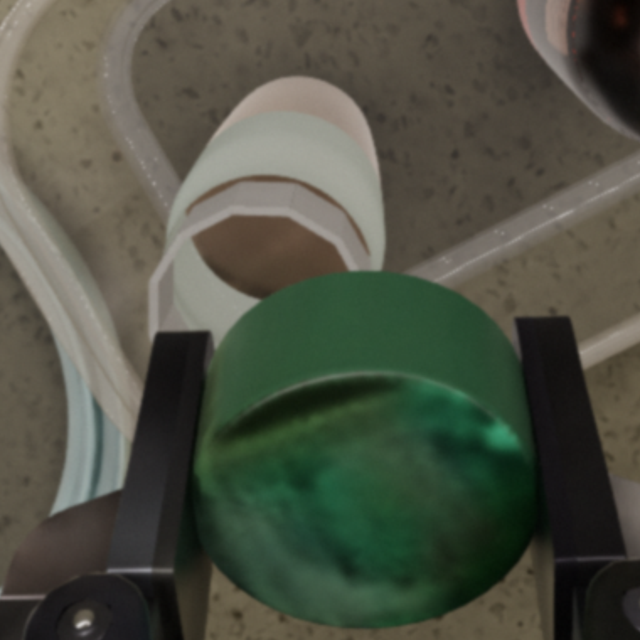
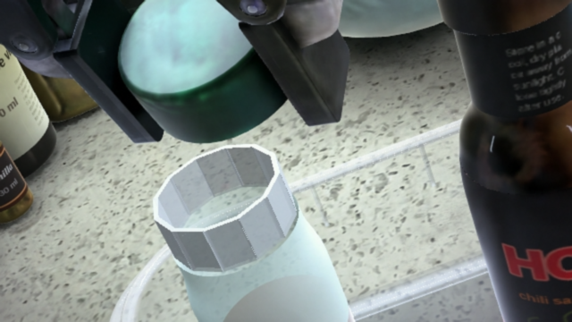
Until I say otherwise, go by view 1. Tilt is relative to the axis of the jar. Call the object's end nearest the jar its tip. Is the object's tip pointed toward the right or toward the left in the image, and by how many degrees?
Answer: Toward the left, 3°
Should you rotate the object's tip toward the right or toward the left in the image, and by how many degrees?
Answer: Toward the right, 3°
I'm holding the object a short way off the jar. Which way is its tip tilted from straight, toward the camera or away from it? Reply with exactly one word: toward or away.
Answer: toward
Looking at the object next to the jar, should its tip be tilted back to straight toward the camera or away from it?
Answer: Its tip should be tilted back away from the camera.
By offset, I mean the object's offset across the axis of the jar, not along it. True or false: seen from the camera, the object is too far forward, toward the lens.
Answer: True
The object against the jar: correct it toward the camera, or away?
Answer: away
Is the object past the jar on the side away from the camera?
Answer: No
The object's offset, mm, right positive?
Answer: 17 mm
